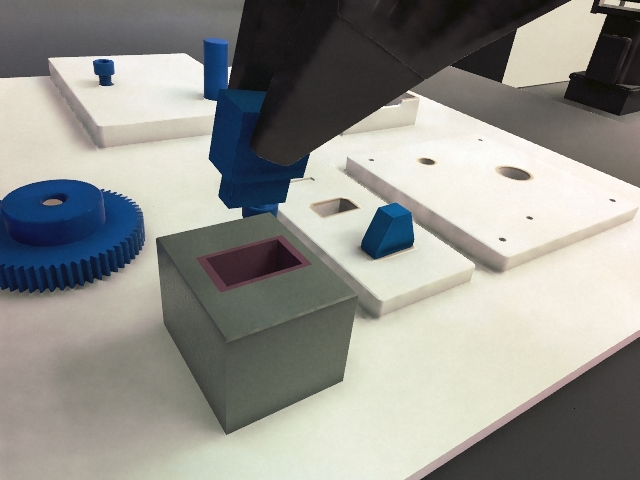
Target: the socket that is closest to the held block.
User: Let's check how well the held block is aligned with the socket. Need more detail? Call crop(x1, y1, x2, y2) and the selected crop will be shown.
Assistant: crop(130, 110, 360, 340)
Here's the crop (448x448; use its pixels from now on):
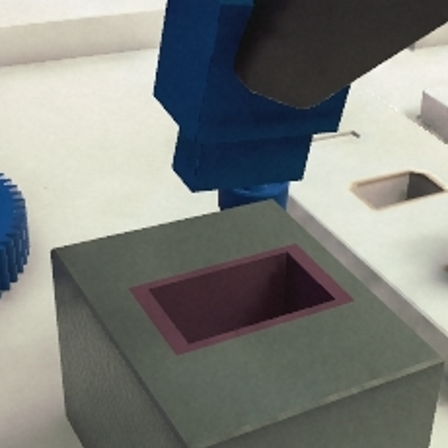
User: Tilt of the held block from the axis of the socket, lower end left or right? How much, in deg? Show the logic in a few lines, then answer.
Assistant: Lower end at (234, 170)
10 mm back along its center line: (250, 103)
If it were straight, that would be at (236, 99)
The difference has a component of 13.6 px right
At about 8.04 px/mm, that's 13.6 / 8.04 = 1.7 mm
Its rear end leans asin(1.7 / 10) = 10° that way, so its lower end points left
Answer: 10° left
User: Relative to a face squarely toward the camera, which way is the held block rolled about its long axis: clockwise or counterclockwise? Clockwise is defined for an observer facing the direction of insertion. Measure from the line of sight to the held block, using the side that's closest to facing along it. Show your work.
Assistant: Across its lower end, its midline runs from (177, 176) to (287, 164)
Square to the camera, that would run from (171, 155) to (296, 184)
So it's rolled about 35° counterclockwise
Answer: Counterclockwise
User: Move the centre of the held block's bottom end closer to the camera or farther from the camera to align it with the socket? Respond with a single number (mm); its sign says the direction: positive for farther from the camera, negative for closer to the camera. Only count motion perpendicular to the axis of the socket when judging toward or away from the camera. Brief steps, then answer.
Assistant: Lower end at (234, 170), socket at (242, 294)
Gap along the axis ≈ 20.6 mm
Pushed straight in, it lands at (231, 298)
Its miss has a component of 4.7 px closer to the camera
Scale that way ≈ 4.03 px/mm
Offset = 4.7 / 4.03 = 1.2 mm
Answer: 1.2
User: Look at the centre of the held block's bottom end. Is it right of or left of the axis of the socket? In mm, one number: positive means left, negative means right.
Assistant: 1.5
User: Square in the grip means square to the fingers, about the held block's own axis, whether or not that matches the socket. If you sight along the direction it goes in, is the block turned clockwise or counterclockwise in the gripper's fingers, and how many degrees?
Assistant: Counterclockwise, 5 degrees
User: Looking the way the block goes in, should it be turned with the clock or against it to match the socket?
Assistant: With it
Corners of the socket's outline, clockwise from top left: (146, 288), (287, 251), (336, 300), (188, 344)
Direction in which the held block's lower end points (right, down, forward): [-0.27, 0.80, 0.54]
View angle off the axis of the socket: 55°
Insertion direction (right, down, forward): [-0.10, 0.84, 0.53]
